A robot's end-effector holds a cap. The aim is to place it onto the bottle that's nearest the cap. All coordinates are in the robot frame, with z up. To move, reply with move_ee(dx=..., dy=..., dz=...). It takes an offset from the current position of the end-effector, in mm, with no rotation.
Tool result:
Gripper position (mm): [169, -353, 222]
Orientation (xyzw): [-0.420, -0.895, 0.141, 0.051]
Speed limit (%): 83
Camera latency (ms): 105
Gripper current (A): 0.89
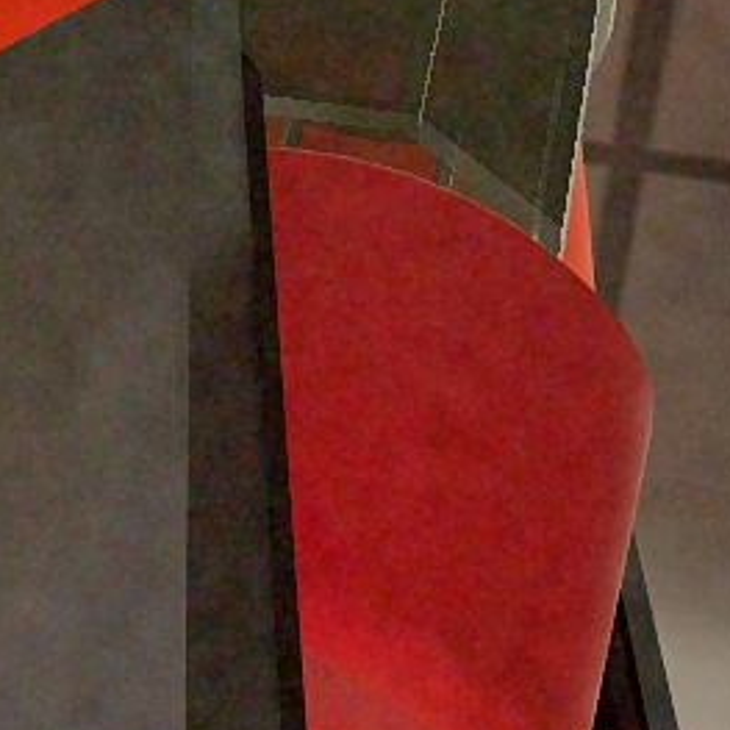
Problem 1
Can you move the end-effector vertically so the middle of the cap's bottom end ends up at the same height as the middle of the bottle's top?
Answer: move_ee(dx=0, dy=0, dz=-4)
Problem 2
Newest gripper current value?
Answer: 0.89 A
